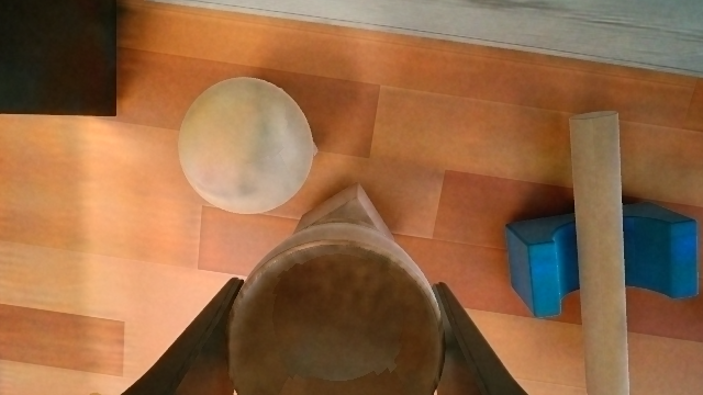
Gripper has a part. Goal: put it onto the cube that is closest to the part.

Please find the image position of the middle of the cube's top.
[344, 250]
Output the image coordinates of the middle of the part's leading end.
[341, 277]
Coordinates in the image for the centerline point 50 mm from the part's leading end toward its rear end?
[336, 335]
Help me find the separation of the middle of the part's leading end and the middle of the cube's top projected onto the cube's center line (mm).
12.3 mm
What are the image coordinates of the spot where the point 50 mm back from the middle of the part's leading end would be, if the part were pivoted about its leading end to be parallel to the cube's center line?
[330, 363]
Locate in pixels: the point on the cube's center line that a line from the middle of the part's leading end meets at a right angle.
[343, 262]
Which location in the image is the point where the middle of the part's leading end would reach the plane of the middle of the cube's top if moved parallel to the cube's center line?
[343, 264]
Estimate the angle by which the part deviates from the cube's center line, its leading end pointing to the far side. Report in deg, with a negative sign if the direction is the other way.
8
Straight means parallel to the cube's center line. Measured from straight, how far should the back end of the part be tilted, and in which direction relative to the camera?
8°, away from the camera
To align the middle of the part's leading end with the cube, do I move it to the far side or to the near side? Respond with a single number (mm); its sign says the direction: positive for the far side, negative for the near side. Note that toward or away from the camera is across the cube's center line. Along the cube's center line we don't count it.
-5.3
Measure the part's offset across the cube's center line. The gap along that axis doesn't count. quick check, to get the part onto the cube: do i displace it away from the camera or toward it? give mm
toward the camera, 5.3 mm
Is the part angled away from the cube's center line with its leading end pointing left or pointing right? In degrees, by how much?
0 degrees
